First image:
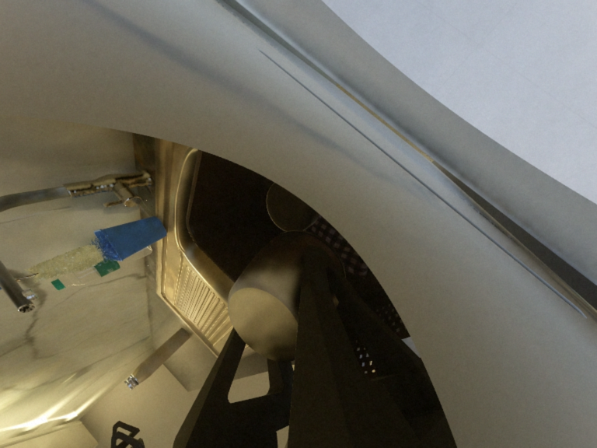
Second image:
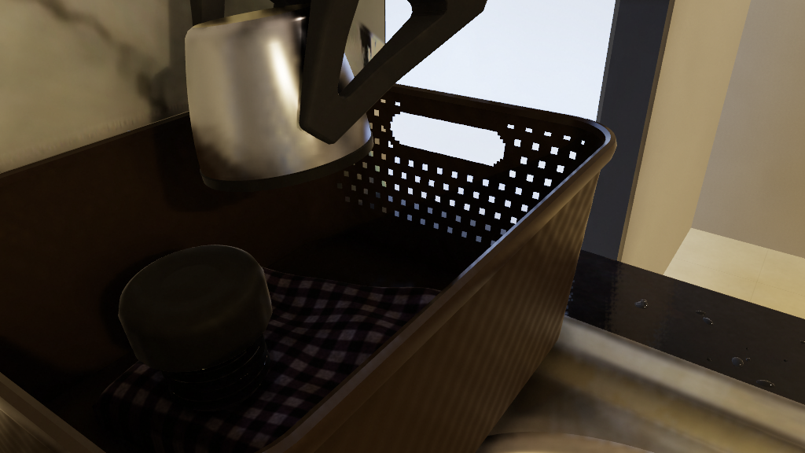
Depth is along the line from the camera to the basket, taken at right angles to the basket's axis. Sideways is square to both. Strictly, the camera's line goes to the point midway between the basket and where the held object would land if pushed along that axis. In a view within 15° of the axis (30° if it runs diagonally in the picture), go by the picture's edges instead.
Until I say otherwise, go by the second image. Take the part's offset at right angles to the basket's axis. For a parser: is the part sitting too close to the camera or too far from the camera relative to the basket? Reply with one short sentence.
It is too far from the camera.
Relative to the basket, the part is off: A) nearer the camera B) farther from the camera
B
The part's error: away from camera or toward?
Away from the camera.
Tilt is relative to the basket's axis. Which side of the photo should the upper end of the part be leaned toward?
The right.
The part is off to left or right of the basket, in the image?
Right
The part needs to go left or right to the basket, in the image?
Left
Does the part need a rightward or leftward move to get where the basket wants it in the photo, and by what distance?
Leftward, 1.0 mm
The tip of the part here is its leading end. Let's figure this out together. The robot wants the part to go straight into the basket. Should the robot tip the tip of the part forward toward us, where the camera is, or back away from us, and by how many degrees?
Back away from us, 6 degrees.
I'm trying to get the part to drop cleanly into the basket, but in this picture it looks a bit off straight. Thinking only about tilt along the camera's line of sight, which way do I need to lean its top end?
Toward the camera
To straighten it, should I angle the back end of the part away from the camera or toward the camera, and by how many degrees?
Toward the camera, 6 degrees
